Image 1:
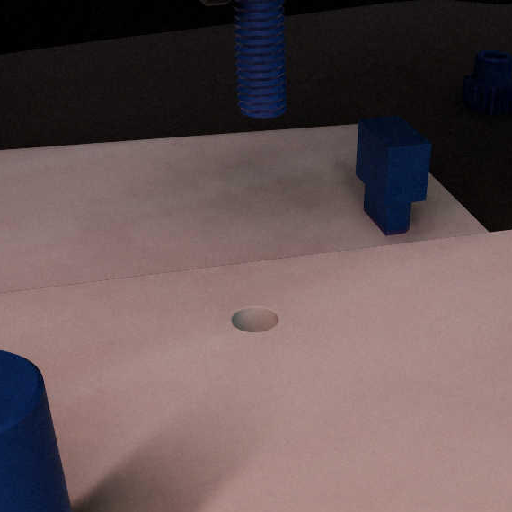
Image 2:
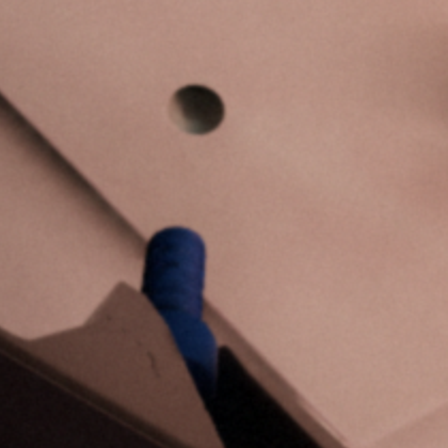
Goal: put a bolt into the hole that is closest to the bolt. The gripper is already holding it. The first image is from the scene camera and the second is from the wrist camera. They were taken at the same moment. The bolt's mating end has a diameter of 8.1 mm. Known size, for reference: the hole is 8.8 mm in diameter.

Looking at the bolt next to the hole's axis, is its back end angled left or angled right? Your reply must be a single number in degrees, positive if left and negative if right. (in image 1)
1
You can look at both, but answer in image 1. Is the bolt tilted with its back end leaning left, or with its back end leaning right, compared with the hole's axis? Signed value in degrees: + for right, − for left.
-1
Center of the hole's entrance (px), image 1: (255, 318)
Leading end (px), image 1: (262, 109)
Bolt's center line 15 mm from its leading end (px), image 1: (258, 14)
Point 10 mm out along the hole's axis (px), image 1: (253, 274)
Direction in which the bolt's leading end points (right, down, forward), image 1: [-0.04, 0.81, 0.58]
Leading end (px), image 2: (176, 250)
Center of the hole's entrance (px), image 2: (195, 110)
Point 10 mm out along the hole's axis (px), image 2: (191, 142)
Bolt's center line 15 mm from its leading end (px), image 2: (169, 320)
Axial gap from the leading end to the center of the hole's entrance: 42.4 mm
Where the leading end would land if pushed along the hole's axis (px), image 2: (195, 96)
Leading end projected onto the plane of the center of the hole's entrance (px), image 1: (266, 321)
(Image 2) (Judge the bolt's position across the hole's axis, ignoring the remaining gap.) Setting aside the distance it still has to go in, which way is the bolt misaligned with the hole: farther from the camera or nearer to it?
Nearer
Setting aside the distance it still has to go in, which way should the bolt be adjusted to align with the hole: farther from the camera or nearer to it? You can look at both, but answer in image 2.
Farther
